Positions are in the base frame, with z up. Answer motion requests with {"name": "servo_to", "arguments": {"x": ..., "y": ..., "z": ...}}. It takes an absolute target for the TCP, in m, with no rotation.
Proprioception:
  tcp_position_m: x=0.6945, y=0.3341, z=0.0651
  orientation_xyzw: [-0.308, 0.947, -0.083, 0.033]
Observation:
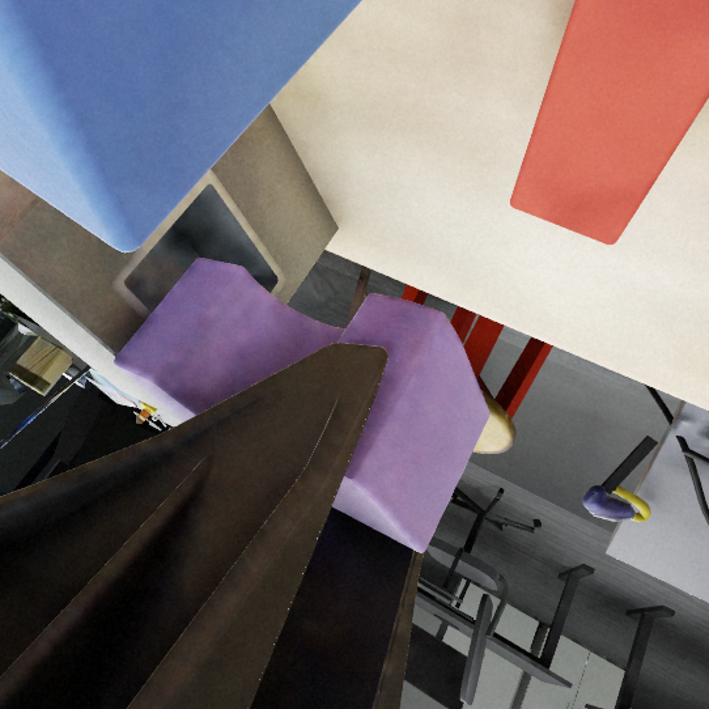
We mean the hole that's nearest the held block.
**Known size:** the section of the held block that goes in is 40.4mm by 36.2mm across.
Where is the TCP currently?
x=0.6945, y=0.3341, z=0.0651
